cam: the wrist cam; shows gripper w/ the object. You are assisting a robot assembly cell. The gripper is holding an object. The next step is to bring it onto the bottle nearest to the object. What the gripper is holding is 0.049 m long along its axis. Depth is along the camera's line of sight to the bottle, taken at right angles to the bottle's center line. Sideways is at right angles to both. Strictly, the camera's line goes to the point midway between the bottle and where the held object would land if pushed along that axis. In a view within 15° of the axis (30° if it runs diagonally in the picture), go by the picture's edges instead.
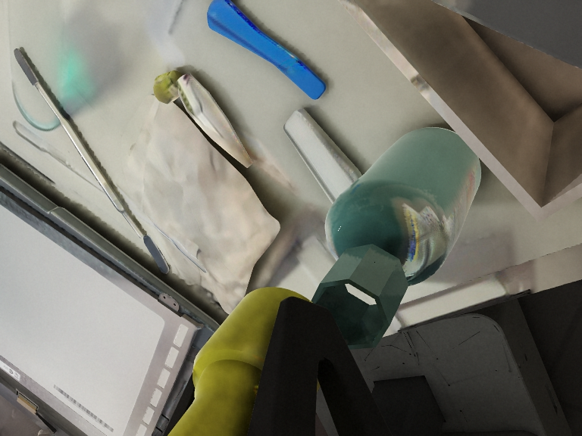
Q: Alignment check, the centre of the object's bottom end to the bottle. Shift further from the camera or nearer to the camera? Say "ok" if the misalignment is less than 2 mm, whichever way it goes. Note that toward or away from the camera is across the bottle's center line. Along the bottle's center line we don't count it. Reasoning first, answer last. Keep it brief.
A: Leading end at x=287, y=330, bottle at x=347, y=315
Gap along the axis ≈ 12.9 mm
Pushed straight on, it lands at x=306, y=305
Its miss has a component of 15.3 px further from the camera
Scale that way ≈ 2.71 px/mm
Offset = 15.3 / 2.71 = 5.6 mm
Answer: nearer
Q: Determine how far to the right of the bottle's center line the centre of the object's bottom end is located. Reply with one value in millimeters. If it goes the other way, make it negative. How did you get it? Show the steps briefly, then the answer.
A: Leading end at x=287, y=330, bottle at x=347, y=315
Gap along the axis ≈ 12.9 mm
Pushed straight on, it lands at x=306, y=305
Its miss has a component of 40.2 px to the left
Scale that way ≈ 3.57 px/mm
Offset = 40.2 / 3.57 = 11.3 mm
Answer: -11.3
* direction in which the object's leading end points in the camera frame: [0.40, -0.42, 0.82]
